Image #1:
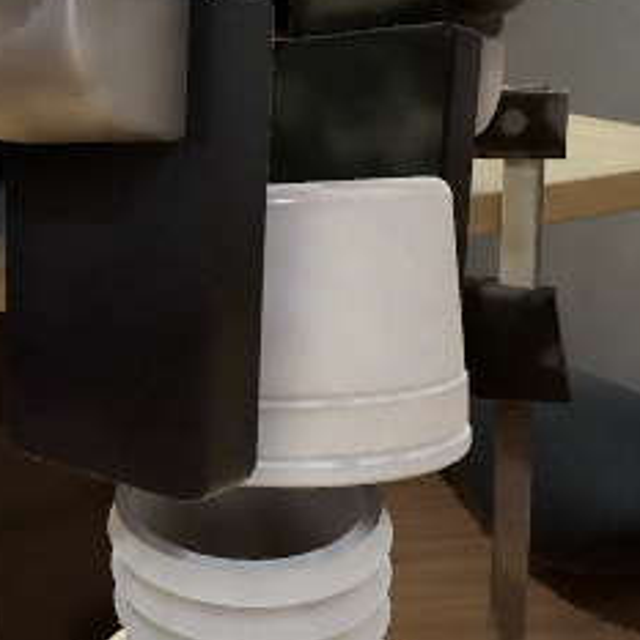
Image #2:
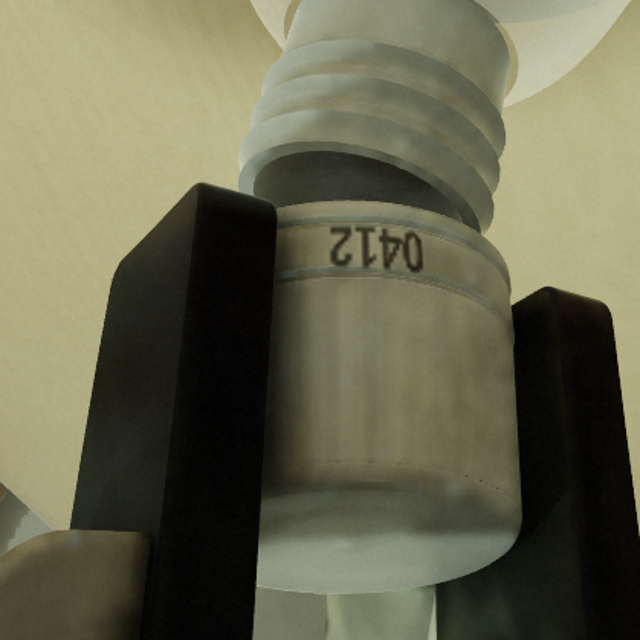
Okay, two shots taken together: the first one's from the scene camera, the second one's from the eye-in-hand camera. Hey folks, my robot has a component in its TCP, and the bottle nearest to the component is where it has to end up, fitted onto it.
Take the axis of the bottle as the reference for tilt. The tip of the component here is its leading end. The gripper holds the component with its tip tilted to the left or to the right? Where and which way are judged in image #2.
The tip is tilted to the left.
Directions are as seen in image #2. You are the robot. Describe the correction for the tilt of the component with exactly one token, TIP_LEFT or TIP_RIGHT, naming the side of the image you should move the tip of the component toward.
TIP_RIGHT
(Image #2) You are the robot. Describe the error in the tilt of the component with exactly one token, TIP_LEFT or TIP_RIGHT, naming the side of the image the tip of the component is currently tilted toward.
TIP_LEFT
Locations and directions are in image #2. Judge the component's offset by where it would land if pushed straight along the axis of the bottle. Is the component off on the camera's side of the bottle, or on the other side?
the other side
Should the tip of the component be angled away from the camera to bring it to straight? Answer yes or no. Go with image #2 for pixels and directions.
no
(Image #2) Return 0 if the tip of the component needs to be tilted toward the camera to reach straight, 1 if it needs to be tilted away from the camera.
0
